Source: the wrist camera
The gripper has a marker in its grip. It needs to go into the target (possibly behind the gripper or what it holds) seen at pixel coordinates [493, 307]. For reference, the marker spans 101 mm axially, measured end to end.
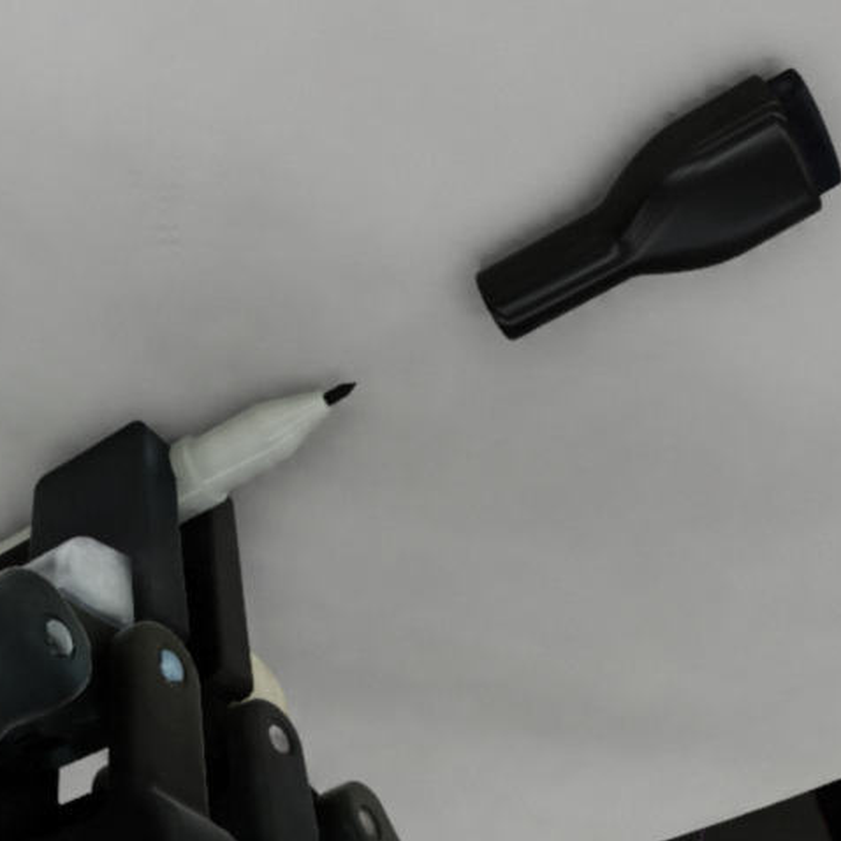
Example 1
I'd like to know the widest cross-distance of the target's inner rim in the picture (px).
66 px
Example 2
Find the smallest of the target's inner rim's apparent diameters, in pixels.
11 px
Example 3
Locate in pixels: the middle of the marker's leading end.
(357, 382)
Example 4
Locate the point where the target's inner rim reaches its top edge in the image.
(477, 277)
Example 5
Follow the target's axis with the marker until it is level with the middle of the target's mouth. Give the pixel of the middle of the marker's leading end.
(498, 306)
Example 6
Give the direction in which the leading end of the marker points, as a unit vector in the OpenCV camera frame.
[0.84, -0.51, -0.21]
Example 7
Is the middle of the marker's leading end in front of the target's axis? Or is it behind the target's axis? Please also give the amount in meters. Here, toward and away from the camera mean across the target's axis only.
behind, 0.004 m
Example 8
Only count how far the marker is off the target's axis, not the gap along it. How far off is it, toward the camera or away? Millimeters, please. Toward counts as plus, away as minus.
-4 mm
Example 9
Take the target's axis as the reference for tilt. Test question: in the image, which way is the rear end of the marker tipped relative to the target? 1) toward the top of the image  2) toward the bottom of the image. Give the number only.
2
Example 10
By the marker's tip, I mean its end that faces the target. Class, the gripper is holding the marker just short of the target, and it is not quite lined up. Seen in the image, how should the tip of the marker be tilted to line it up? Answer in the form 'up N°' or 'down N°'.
down 2°
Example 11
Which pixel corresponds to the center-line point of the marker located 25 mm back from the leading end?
(210, 466)
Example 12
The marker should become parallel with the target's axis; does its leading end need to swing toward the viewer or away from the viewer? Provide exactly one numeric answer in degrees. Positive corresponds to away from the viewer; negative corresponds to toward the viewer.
-2
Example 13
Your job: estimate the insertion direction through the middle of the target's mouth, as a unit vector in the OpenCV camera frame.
[0.84, -0.48, -0.25]
